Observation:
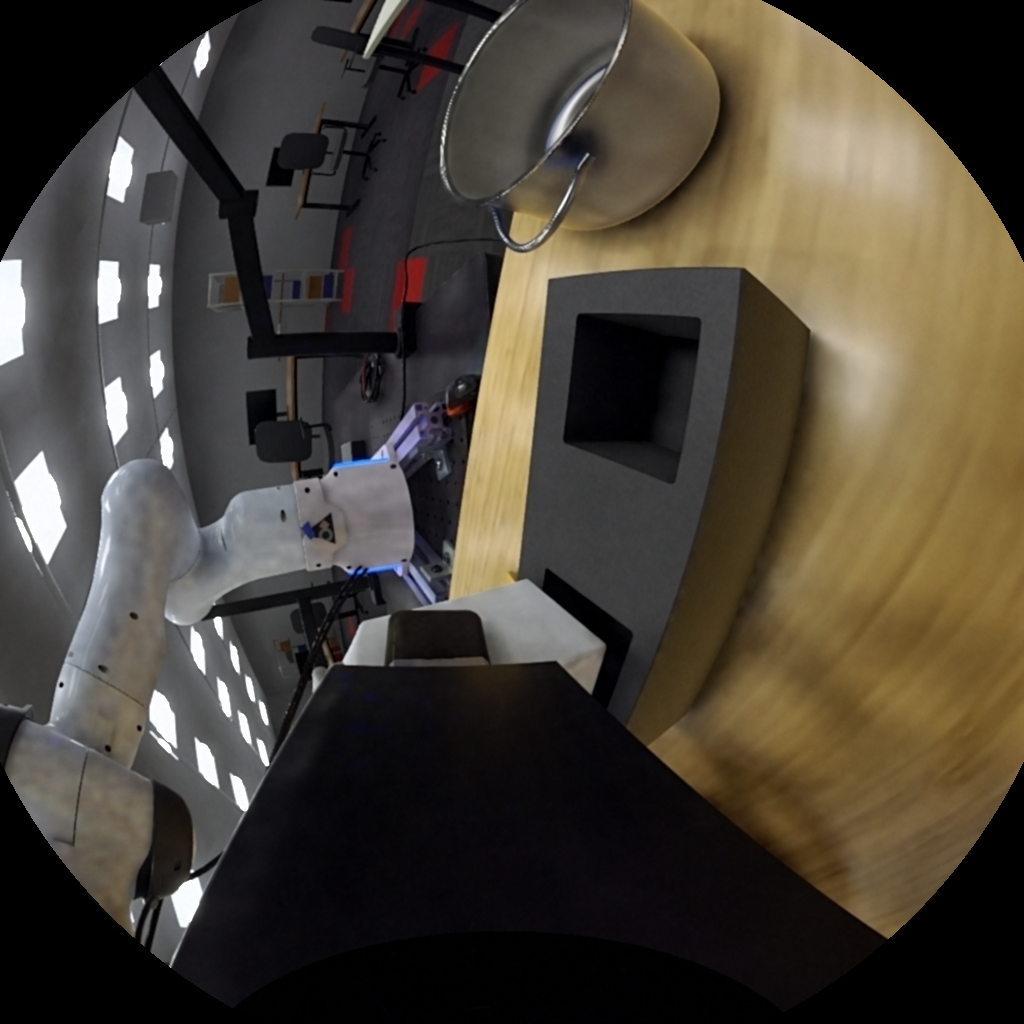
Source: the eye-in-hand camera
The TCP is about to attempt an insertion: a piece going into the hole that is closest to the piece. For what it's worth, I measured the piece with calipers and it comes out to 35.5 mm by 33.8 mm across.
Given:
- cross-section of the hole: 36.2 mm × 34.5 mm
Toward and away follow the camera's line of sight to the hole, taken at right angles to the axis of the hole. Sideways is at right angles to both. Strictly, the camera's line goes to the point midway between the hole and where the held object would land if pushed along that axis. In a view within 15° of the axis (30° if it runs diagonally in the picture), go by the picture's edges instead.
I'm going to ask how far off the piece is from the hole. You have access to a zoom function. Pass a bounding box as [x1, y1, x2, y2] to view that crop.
[430, 500, 700, 770]
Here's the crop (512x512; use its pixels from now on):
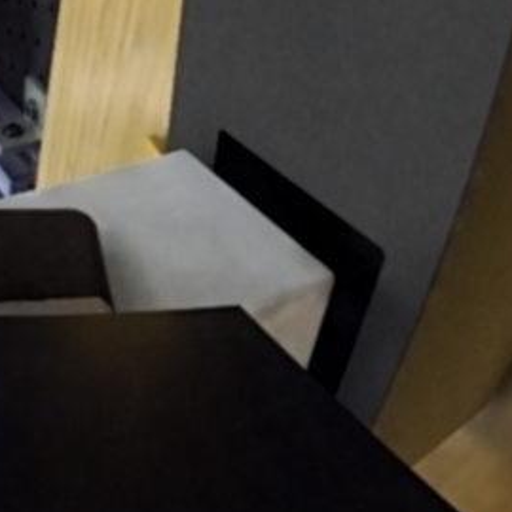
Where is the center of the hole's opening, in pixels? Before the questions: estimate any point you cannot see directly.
(274, 273)
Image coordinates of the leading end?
(237, 289)
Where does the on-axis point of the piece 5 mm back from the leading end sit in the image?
(211, 299)
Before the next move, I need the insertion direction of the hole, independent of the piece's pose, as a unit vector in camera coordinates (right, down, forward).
[0.83, -0.14, 0.54]
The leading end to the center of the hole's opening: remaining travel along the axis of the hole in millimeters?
4.6 mm
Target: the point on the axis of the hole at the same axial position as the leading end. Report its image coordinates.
(252, 283)
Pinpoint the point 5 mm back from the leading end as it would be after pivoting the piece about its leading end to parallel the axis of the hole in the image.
(211, 299)
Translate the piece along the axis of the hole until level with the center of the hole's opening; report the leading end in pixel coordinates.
(259, 279)
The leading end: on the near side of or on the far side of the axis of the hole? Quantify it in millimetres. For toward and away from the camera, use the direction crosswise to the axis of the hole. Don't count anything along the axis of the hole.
4.6 mm to the far side
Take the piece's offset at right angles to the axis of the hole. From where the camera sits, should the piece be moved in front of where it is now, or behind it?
in front
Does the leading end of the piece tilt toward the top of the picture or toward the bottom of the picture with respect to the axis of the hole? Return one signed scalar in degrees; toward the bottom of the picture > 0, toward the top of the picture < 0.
0
